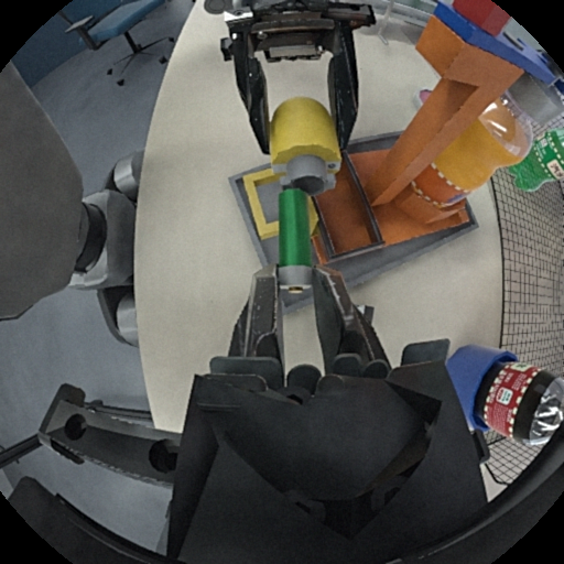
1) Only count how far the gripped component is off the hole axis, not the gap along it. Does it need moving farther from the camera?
No.
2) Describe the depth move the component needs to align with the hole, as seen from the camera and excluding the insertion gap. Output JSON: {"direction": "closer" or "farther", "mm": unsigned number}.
{"direction": "closer", "mm": 2}
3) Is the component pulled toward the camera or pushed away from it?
pushed
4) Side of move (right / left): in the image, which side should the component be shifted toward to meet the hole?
Right
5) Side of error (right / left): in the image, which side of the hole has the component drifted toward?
Left
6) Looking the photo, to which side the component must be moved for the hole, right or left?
Right
